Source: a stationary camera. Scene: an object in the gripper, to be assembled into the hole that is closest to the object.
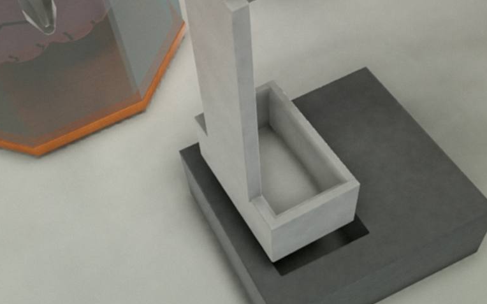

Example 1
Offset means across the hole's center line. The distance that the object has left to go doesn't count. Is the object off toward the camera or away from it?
toward

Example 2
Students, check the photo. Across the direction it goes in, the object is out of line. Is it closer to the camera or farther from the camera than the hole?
Closer

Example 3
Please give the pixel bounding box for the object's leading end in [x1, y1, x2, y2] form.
[201, 118, 354, 263]

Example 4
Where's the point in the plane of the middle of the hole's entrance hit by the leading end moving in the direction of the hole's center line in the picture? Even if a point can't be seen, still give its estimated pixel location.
[274, 199]

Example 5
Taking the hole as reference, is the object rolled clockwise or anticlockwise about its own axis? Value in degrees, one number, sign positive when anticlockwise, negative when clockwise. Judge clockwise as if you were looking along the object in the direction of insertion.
2

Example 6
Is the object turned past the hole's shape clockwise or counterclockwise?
counterclockwise

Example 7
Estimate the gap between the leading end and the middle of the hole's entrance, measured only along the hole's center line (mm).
7

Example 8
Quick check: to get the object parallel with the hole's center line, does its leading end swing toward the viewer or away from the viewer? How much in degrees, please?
0°

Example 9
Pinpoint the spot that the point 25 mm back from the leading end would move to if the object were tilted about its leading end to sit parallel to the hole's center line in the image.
[269, 123]

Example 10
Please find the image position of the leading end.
[273, 185]

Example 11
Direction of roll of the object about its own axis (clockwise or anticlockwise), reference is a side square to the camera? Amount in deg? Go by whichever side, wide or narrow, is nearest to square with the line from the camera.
29° anticlockwise

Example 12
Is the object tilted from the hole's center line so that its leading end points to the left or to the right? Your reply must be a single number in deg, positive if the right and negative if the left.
-1

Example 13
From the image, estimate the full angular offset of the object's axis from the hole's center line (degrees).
1
